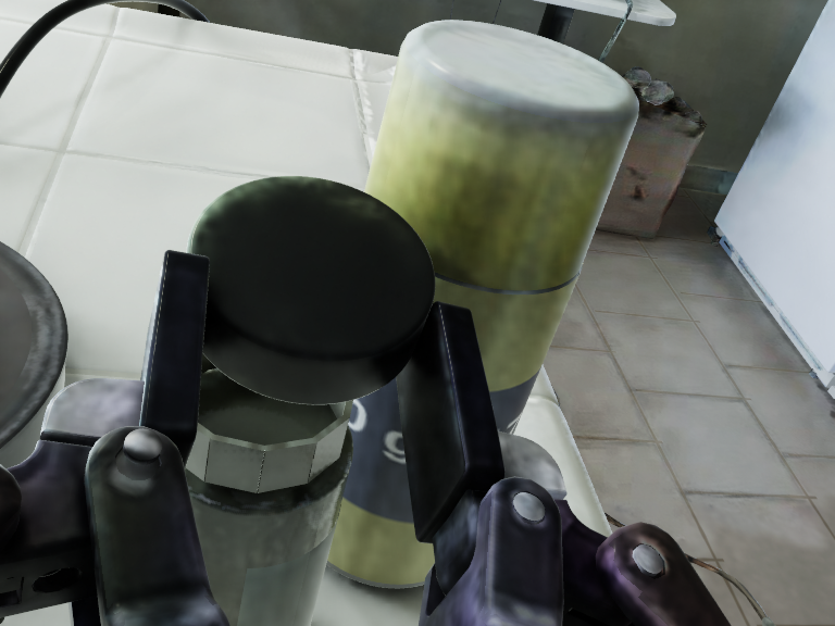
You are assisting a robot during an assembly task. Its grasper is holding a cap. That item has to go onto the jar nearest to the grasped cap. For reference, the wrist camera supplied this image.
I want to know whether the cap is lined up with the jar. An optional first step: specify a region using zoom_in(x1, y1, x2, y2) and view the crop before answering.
zoom_in(0, 60, 490, 550)
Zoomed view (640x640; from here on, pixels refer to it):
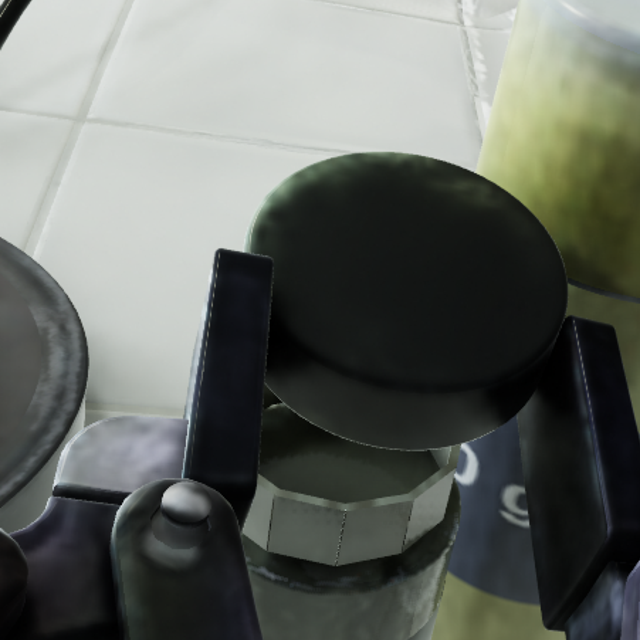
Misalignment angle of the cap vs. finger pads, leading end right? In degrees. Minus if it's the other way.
8
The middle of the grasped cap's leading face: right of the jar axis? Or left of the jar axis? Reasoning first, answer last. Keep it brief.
Leading end at (396, 326), jar at (341, 418)
Gap along the axis ≈ 17.6 mm
Pushed straight on, it lands at (379, 417)
Its miss has a component of 36.7 px right
Scale that way ≈ 6.63 px/mm
Offset = 36.7 / 6.63 = 5.5 mm
Answer: Right
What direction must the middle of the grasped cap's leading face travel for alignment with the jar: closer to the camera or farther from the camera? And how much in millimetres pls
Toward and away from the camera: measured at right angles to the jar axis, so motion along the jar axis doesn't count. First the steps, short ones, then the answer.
Leading end at (396, 326), jar at (341, 418)
Gap along the axis ≈ 17.6 mm
Pushed straight on, it lands at (379, 417)
Its miss has a component of 7.0 px farther from the camera
Scale that way ≈ 4.29 px/mm
Offset = 7.0 / 4.29 = 1.6 mm
Answer: Closer, 1.6 mm
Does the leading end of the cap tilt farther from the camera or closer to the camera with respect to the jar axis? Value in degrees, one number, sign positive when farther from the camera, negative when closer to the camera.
14
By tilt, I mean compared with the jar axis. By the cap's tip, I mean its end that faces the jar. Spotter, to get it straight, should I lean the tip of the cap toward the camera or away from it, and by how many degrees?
Toward the camera, 14°
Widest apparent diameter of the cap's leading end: 309 px
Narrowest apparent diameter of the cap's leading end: 229 px
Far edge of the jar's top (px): (356, 343)
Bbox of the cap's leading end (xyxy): [239, 217, 544, 452]
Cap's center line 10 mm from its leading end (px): (406, 280)
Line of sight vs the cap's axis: 40°
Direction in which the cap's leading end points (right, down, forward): [-0.23, 0.63, 0.74]
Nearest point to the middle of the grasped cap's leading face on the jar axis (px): (357, 325)
